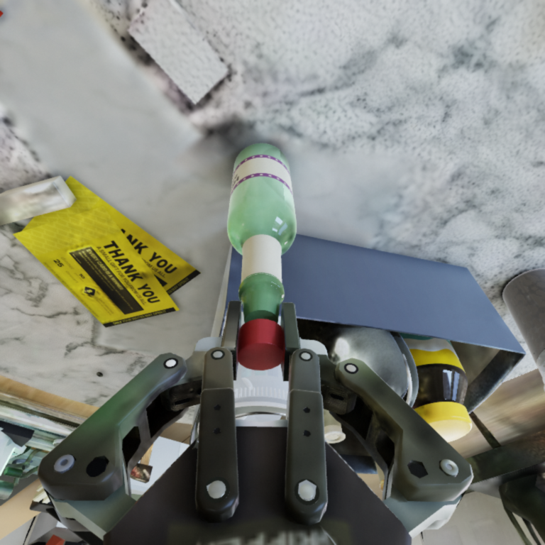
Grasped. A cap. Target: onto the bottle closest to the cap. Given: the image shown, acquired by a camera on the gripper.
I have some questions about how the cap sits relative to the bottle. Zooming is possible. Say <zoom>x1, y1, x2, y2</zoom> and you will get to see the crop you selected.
<zoom>210, 290, 310, 390</zoom>
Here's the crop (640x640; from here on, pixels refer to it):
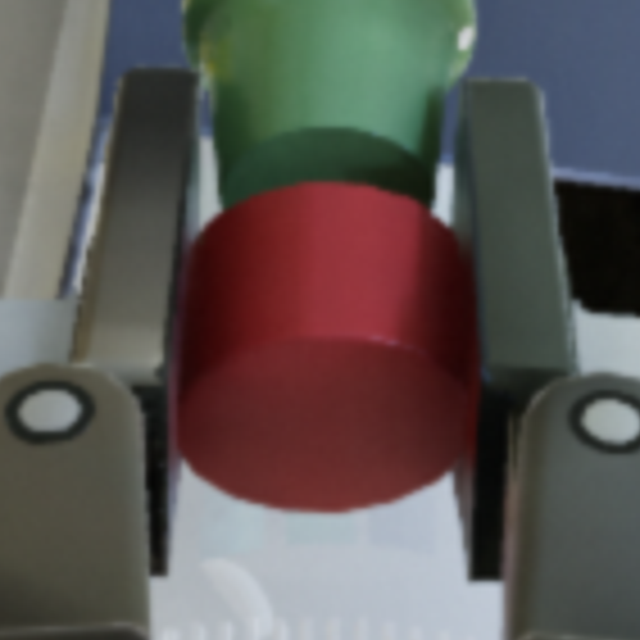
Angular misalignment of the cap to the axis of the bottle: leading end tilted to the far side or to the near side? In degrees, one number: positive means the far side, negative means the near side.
0
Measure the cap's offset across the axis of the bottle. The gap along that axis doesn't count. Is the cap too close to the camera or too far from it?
Too far
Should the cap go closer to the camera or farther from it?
Closer
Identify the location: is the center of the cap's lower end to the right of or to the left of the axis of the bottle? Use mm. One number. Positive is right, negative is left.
-0.2
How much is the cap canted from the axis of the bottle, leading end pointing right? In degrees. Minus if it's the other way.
0
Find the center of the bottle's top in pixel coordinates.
(327, 198)
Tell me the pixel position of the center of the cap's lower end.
(325, 274)
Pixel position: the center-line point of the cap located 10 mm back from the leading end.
(324, 379)
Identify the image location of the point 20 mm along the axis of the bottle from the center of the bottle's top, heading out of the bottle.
(327, 406)
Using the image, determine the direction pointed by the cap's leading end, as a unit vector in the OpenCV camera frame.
[-0.02, -0.68, 0.74]
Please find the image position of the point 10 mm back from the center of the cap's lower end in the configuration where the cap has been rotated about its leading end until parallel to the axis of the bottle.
(325, 379)
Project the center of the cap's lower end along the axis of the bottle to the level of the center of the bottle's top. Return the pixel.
(325, 214)
